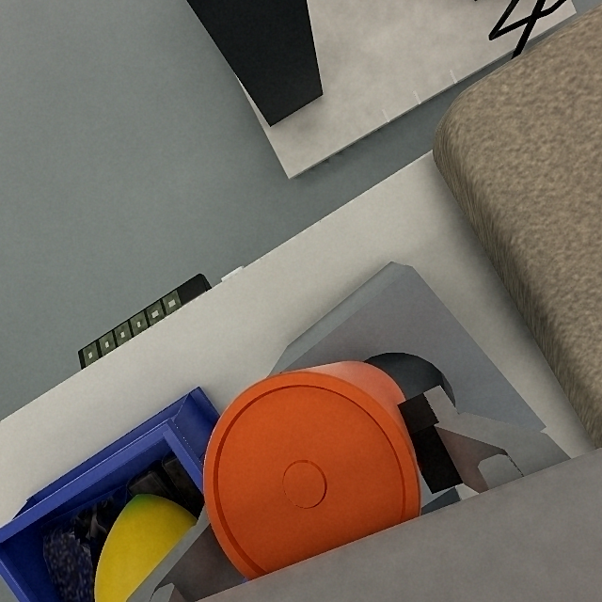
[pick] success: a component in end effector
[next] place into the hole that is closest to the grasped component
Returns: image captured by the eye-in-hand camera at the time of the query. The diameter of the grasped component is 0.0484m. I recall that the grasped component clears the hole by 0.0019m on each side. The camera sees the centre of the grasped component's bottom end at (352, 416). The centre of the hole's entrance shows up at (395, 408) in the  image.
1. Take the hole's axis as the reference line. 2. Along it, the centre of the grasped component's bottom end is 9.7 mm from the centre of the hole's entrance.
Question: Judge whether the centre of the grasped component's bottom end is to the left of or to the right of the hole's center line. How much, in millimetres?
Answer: 19.5 mm left
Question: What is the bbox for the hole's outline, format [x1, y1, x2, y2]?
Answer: [337, 352, 456, 461]
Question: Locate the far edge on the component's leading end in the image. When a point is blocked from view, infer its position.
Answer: (358, 475)
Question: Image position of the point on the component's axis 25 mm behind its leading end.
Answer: (344, 428)
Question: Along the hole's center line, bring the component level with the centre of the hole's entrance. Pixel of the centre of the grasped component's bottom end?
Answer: (352, 407)
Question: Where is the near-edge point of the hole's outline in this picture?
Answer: (387, 352)
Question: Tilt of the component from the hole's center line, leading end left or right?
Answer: Right
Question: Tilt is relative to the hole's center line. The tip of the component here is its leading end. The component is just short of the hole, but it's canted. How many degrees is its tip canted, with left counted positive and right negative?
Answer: -5°
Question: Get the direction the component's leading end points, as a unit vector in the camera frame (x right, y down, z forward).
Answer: [0.25, 0.13, 0.96]
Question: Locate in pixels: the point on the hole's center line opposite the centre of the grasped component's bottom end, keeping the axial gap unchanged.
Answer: (398, 417)
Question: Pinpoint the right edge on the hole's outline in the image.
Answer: (455, 402)
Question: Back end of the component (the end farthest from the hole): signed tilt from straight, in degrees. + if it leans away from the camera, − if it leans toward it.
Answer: -16°
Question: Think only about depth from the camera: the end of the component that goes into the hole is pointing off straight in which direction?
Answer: Away from the camera
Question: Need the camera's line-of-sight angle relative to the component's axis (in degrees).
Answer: 12
